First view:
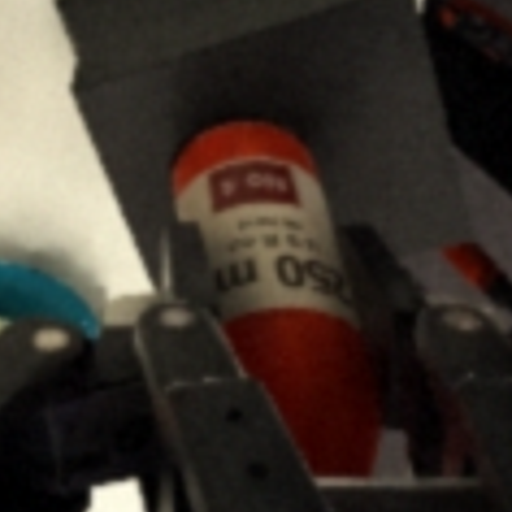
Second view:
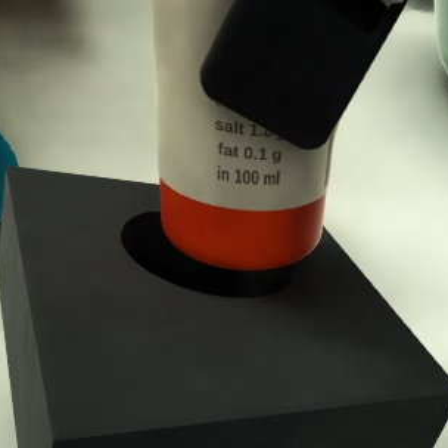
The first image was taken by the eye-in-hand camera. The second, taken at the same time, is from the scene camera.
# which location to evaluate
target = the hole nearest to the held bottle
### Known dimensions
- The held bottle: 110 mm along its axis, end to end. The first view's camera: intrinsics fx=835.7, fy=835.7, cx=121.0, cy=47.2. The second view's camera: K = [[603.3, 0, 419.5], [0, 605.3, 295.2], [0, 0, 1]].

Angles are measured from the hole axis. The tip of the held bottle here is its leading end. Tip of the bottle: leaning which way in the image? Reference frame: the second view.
Right

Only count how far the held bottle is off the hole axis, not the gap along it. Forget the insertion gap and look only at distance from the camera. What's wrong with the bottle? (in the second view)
Too far from the camera.

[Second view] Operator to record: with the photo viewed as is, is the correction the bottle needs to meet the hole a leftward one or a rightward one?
Leftward

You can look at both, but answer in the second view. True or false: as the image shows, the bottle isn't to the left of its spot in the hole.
True

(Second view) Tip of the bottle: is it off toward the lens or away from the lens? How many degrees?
Away from the lens, 4°
